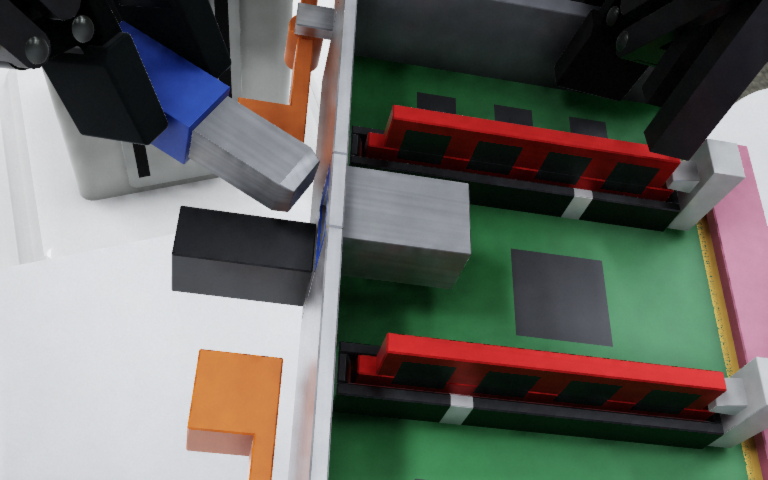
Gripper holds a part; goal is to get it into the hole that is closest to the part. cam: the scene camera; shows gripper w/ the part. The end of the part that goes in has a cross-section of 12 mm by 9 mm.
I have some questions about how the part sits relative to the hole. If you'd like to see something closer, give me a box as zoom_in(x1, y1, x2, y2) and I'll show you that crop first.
zoom_in(80, 0, 400, 320)
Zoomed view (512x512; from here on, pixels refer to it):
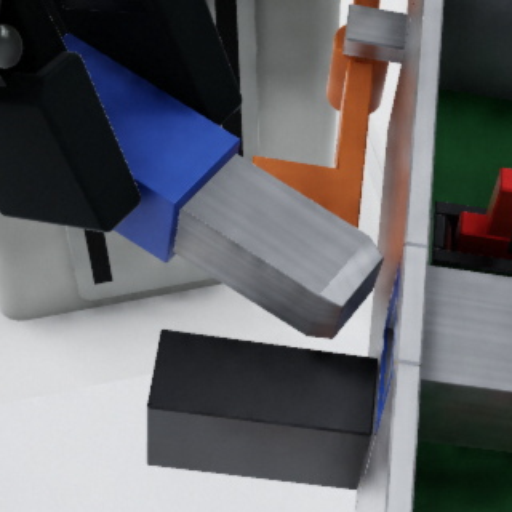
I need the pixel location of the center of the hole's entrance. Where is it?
[388, 348]
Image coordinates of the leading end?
[358, 299]
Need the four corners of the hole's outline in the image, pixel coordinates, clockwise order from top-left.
[398, 281], [390, 370], [378, 416], [385, 328]
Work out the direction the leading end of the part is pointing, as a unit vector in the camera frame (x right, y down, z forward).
[0.85, 0.53, -0.06]
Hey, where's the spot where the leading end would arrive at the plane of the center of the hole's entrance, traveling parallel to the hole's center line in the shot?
[392, 304]
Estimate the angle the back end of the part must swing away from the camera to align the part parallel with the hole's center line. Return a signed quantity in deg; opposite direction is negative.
-14
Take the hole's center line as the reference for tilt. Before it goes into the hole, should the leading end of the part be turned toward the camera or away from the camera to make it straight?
away
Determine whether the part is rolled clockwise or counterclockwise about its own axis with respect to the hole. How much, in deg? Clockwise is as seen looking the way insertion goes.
Counterclockwise, 1°
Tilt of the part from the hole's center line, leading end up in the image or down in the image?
Down
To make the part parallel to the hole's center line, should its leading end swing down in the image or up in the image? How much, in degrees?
Up, 24°
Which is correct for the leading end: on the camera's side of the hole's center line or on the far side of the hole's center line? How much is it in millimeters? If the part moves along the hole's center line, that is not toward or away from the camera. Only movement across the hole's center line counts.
Unclear from this view: probably between 2.0 mm to the camera's side and 8.0 mm to the far side. A closer look or another angle would help.
